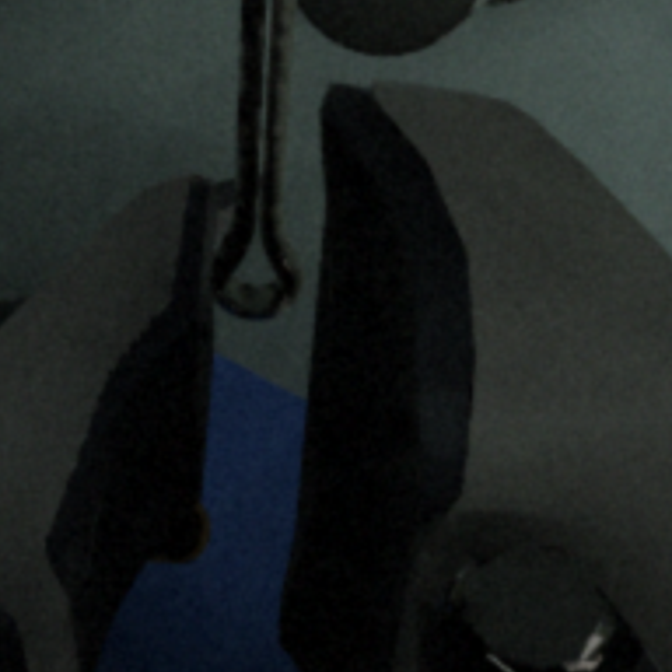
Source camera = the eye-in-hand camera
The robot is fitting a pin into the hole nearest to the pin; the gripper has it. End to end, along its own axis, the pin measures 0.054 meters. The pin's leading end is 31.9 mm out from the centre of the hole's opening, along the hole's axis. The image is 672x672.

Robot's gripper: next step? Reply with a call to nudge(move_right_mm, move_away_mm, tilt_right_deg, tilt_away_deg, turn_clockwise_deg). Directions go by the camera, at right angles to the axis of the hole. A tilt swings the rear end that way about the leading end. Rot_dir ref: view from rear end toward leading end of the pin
nudge(-9.3, 0.2, -1, -12, 0)
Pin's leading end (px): [253, 315]
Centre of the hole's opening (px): [147, 527]
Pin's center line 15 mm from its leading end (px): [261, 159]
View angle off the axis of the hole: 33 degrees
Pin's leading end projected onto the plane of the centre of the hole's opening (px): [242, 528]
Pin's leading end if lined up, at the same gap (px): [140, 312]
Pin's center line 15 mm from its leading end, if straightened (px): [260, 185]
